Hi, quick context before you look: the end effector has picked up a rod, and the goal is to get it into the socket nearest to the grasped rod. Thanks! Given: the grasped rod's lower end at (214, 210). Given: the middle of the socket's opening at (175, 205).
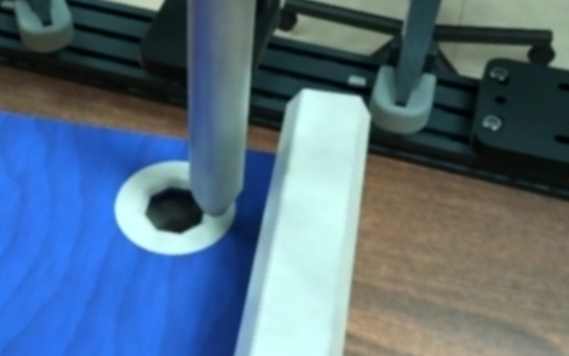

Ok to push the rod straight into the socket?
No. Swing the rod's rear end 2° to the near side, pivoting on its bottom. Shift the rod 6 mm left and 2 mm to the far side. Then guide it straight in.
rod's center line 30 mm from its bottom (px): (220, 40)
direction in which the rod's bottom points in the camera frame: [0.02, 0.65, 0.76]
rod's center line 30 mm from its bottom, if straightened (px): (219, 46)
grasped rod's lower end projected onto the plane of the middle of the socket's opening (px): (214, 218)
